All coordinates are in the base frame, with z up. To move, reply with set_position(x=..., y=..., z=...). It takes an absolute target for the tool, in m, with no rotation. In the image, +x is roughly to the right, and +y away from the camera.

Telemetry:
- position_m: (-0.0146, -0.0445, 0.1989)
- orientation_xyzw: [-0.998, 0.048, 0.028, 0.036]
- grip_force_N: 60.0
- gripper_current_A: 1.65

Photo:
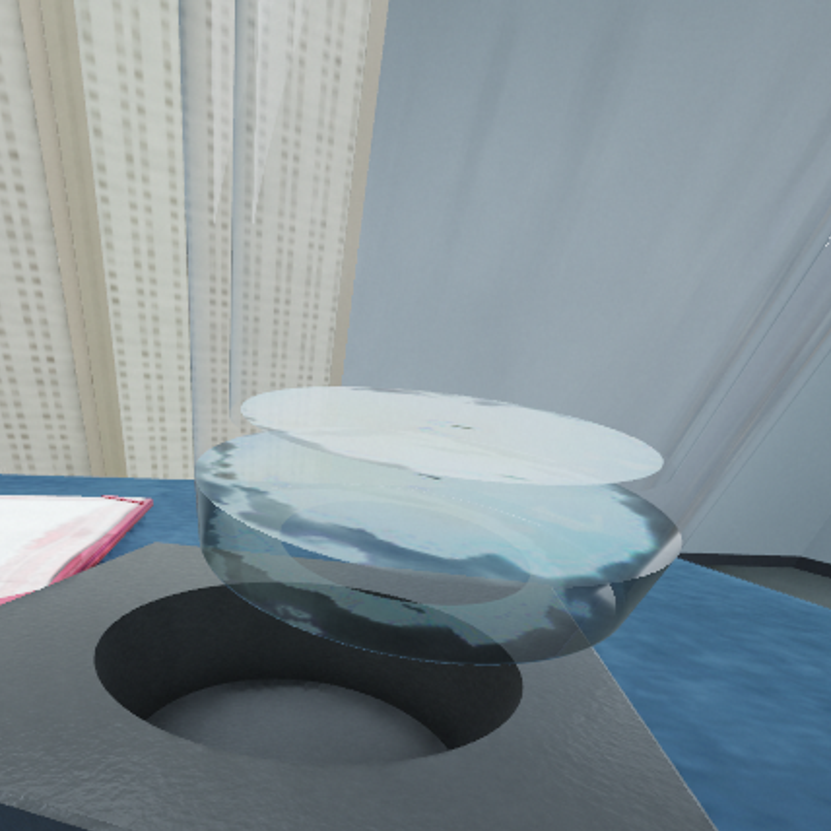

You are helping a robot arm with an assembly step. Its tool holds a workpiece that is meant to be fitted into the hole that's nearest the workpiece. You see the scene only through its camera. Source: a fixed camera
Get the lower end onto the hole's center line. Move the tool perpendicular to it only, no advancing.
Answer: set_position(x=-0.0295, y=-0.0511, z=0.1989)
